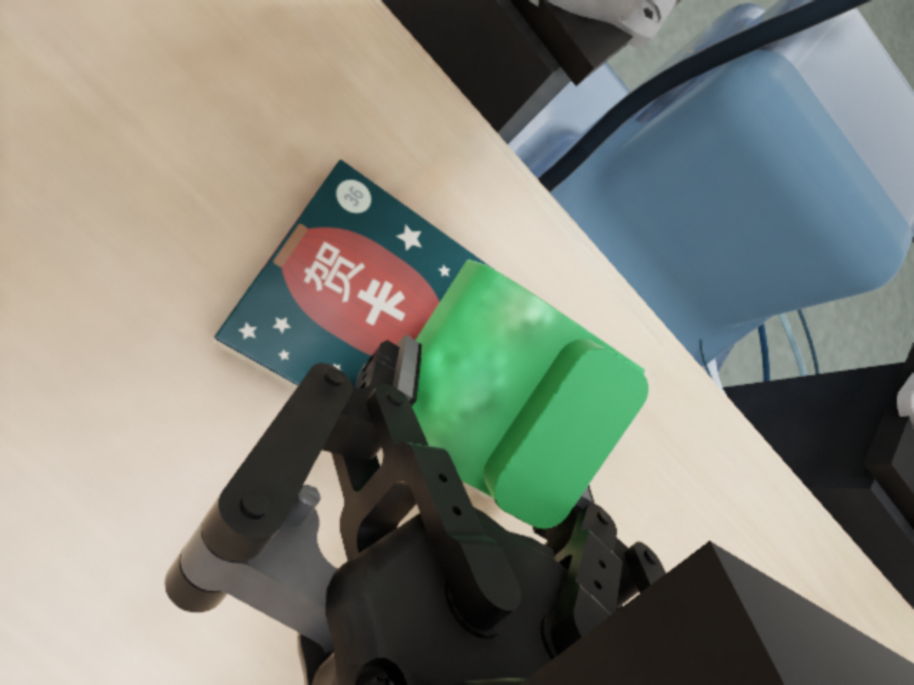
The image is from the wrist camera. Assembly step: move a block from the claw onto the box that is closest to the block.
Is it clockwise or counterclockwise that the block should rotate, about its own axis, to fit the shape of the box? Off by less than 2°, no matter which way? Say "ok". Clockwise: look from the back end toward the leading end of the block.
ok

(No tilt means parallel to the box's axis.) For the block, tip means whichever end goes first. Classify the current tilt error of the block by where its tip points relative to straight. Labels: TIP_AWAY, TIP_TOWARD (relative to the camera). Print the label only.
TIP_AWAY
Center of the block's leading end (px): (489, 371)
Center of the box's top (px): (429, 334)
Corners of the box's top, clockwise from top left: (339, 156), (587, 332), (517, 510), (211, 337)
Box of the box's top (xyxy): [211, 156, 587, 510]
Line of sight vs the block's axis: 21°
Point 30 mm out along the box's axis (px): (457, 319)
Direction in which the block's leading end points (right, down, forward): [-0.19, -0.21, 0.96]
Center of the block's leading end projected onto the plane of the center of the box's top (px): (450, 383)
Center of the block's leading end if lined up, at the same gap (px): (464, 315)
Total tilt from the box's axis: 27°
